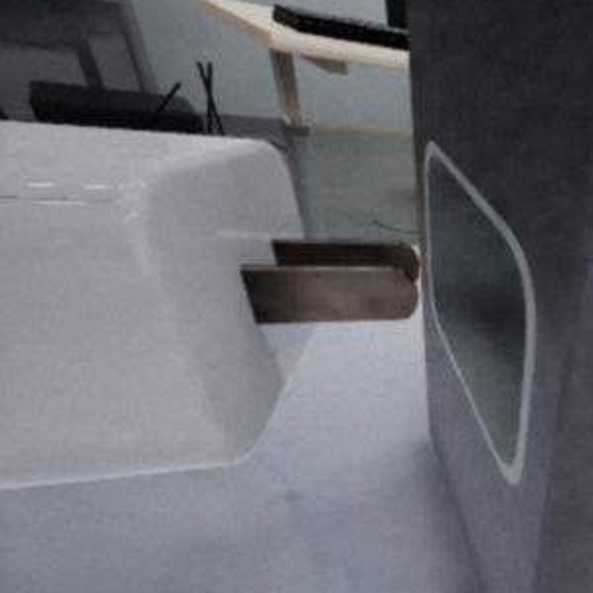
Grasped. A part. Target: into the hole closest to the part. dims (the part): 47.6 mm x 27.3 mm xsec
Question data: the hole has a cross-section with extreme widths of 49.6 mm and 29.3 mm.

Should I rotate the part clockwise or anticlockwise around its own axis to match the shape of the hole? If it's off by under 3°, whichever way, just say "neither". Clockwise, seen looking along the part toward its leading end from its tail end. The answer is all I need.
Clockwise

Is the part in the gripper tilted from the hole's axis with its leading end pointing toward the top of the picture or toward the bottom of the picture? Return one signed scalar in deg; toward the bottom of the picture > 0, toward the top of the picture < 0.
1

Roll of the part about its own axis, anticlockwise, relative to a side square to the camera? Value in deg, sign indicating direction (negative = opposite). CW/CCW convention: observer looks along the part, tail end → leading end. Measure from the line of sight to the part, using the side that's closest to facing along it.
-16

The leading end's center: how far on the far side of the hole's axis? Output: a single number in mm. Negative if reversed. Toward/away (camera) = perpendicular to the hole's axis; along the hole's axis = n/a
-2.9

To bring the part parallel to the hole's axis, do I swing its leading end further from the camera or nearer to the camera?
Further

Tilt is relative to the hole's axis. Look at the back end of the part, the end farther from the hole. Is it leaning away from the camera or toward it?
Away
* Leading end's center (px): [419, 278]
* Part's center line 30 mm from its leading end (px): [124, 278]
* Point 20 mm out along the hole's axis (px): [297, 302]
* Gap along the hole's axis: 6.2 mm
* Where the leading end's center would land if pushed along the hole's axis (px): [467, 277]
